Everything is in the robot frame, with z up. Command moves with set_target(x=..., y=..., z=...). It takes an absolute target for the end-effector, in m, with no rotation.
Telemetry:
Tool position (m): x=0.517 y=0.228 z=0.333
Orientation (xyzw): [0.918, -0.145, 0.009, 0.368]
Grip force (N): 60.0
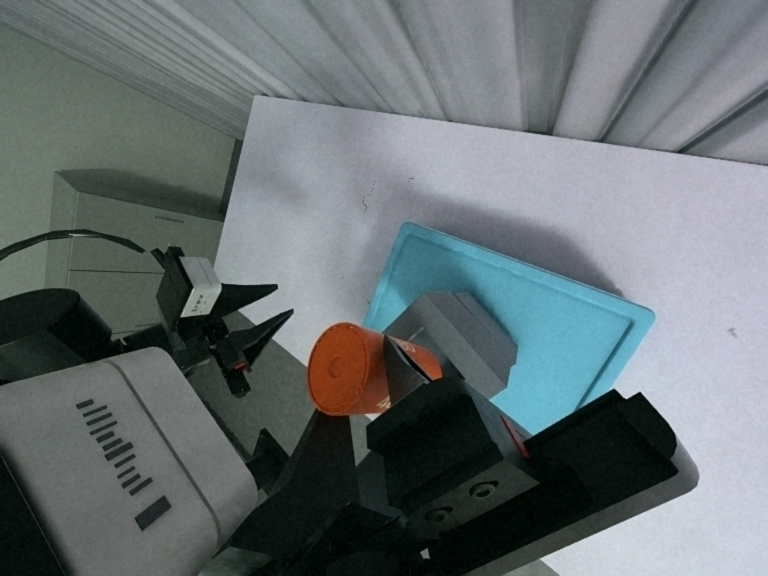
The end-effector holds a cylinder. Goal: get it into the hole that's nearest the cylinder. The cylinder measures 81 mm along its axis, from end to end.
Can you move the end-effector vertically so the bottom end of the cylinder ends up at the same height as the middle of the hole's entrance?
set_target(x=0.517, y=0.228, z=0.316)

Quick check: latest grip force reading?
60.0 N

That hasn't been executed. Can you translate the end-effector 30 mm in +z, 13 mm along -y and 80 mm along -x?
set_target(x=0.437, y=0.215, z=0.363)
